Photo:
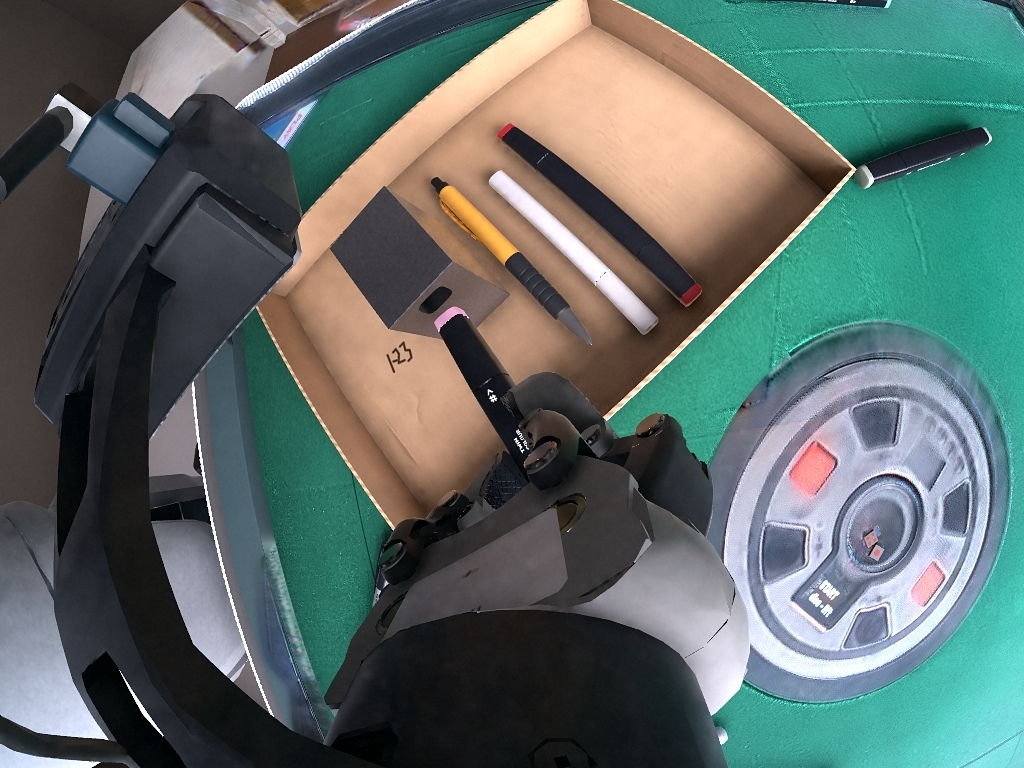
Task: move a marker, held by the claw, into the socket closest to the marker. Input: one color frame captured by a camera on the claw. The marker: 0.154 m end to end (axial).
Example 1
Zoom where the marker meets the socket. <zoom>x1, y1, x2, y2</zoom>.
<zoom>390, 250, 550, 410</zoom>
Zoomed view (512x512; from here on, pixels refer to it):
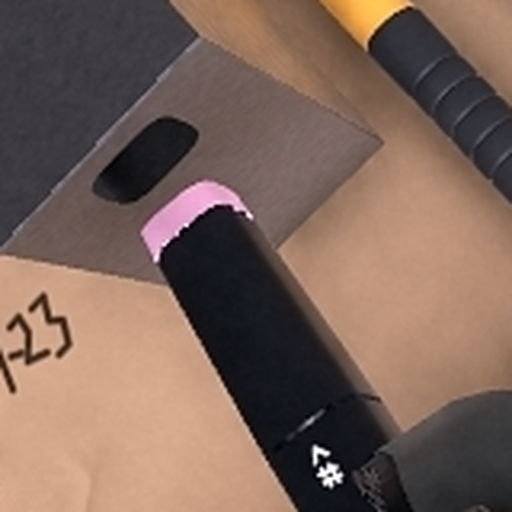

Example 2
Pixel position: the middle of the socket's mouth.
(146, 161)

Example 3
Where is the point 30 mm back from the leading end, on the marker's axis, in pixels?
(298, 388)

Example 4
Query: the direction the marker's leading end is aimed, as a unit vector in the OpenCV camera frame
[-0.52, -0.81, 0.27]

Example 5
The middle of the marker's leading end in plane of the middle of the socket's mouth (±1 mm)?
no

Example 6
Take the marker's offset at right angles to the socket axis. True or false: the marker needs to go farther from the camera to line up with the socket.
True

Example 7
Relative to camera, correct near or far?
Far

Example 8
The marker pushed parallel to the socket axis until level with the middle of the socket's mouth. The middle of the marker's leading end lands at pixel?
(139, 153)

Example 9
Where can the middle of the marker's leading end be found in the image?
(187, 211)

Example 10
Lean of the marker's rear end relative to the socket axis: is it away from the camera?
no

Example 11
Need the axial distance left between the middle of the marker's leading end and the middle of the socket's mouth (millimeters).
11.4 mm
